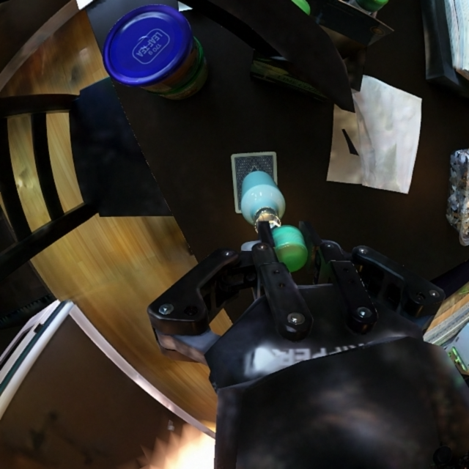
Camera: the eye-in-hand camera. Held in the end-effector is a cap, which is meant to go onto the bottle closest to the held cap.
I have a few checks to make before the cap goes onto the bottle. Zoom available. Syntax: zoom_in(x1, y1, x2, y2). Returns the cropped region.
zoom_in(230, 170, 330, 270)
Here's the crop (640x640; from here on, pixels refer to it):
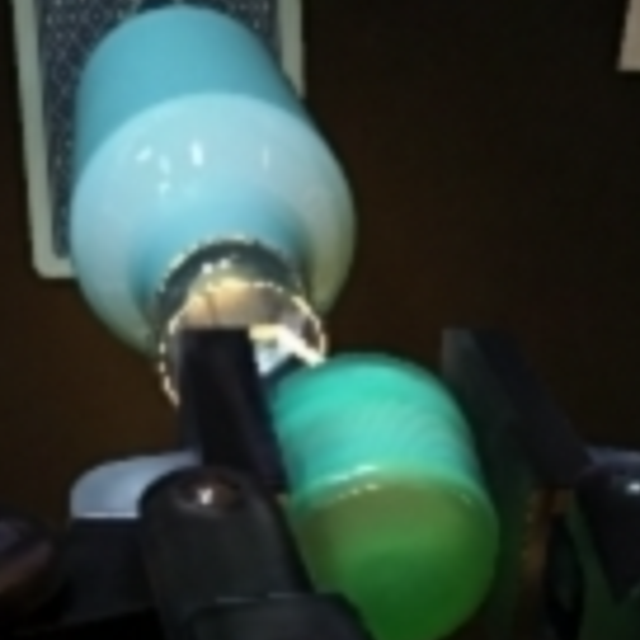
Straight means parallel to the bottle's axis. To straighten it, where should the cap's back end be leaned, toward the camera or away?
It should be leaned toward the camera.
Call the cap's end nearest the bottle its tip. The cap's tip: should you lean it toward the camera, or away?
away
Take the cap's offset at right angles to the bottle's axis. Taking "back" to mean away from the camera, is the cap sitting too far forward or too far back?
too far forward
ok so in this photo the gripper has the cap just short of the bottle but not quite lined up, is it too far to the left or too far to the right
too far to the right
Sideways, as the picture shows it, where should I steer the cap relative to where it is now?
Further left
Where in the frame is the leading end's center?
(352, 454)
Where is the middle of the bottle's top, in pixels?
(253, 399)
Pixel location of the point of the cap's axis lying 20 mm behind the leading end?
(382, 568)
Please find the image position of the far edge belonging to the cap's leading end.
(376, 544)
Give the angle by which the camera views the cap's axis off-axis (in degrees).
35.2°
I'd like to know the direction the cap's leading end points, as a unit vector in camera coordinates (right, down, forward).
[0.02, -0.53, 0.85]
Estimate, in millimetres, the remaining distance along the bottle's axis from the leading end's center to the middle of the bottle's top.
27.3 mm
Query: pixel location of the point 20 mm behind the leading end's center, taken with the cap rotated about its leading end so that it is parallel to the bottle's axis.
(383, 545)
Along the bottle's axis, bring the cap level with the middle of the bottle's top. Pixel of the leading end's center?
(318, 358)
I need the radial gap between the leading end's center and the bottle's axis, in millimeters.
9.7 mm
